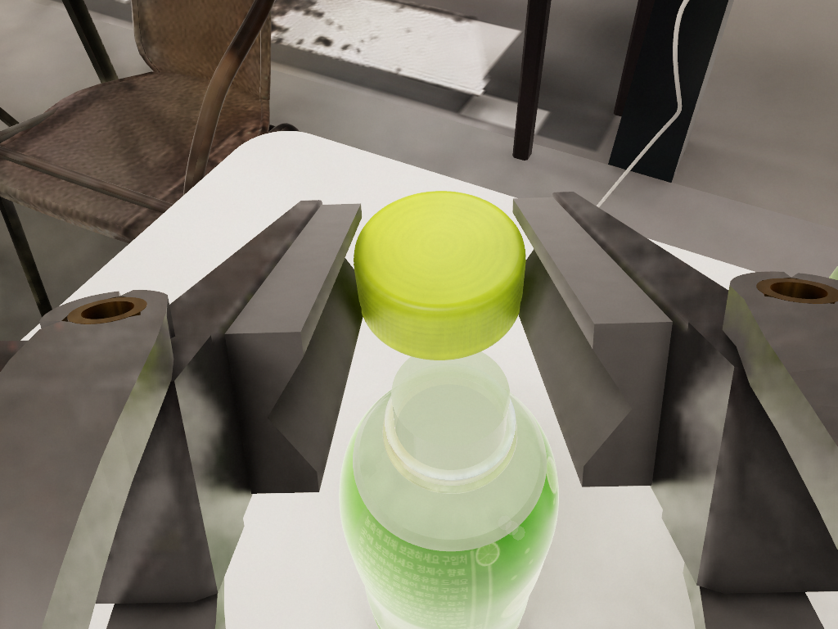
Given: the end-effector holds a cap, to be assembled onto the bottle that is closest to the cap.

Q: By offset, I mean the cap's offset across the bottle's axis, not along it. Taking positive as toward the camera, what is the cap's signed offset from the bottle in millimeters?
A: -5 mm
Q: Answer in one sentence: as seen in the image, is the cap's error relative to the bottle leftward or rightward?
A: Its error is leftward.
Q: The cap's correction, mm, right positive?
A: 2 mm
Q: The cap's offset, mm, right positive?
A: -2 mm
